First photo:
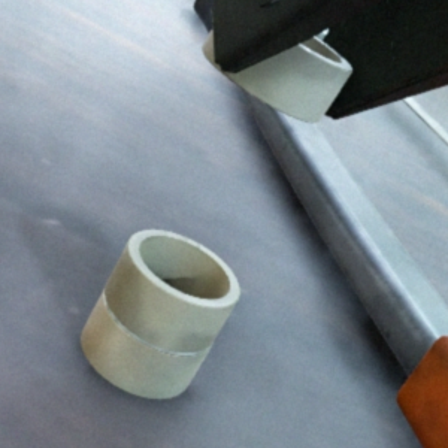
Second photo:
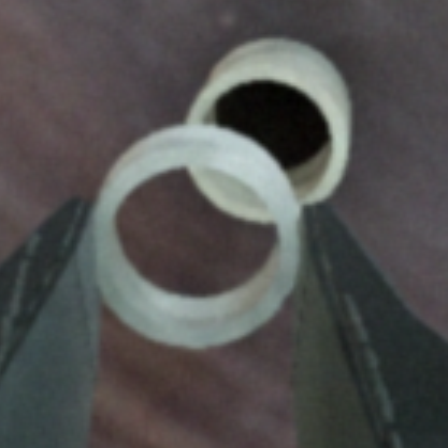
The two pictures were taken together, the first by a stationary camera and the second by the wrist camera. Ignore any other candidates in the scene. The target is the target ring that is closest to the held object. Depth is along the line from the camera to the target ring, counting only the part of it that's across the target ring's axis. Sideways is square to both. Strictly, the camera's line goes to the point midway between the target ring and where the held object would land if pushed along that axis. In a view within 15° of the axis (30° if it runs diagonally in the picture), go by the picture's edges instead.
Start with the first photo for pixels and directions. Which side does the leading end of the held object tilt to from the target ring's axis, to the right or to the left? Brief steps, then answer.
Leading end at [260, 84]
10 mm back along its center line: [295, 28]
If it were straight, that would be at [292, 26]
The difference has a component of 4.0 px to the right
At about 6.75 px/mm, that's 4.0 / 6.75 = 0.6 mm
Its tail end leans asin(0.6 / 10) = 3° that way, so its leading end points to the left
Final answer: Left
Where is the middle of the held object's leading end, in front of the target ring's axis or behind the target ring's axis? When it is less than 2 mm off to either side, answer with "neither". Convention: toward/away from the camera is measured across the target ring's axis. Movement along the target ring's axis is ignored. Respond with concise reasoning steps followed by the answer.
The first photo: leading end at [260, 84], target ring at [185, 266]
The second photo: leading end at [197, 221], target ring at [265, 144]
Let g be the gap along the axis, d the offset away from the first photo's camera, and s the offset to the right in the first photo
s ≈ -3.5 mm
In the first photo it looks 29.6 mm out along the axis: 0.89 g + 0.46 d + 0.01 s = 29.6
In the second photo it looks 9.9 mm out along the axis: 0.26 g - 0.86 d + 0.43 s = 9.9
Solving: g = 34.7 mm, d = -2.8 mm
Final answer: In front
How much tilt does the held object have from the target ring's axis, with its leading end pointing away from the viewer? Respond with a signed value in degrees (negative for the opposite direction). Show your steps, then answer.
Leading end at [260, 84]
10 mm back along its center line: [295, 28]
If it were straight, that would be at [292, 26]
The difference has a component of 0.8 px away from the viewer
At about 1.23 px/mm, that's 0.8 / 1.23 = 0.7 mm
Its tail end leans asin(0.7 / 10) = 4° that way, so its leading end points toward the viewer
Final answer: -4
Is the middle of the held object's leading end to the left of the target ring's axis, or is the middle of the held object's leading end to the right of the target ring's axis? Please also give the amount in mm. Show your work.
Leading end at [260, 84], target ring at [185, 266]
Gap along the axis ≈ 34.8 mm
Pushed straight on, it lands at [163, 262]
Its miss has a component of 20.5 px to the left
Scale that way ≈ 5.94 px/mm
Offset = 20.5 / 5.94 = 3.5 mm
Final answer: Left, 3.5 mm
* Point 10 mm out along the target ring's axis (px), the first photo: [211, 219]
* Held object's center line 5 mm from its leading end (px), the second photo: [195, 235]
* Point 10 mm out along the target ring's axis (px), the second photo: [258, 165]
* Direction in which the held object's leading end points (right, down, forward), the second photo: [-0.01, -0.28, 0.96]
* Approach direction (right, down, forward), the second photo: [0.08, -0.28, 0.96]
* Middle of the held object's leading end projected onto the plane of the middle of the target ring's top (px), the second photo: [231, 139]
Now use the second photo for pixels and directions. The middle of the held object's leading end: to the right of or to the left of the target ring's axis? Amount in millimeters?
Left, 4.2 mm
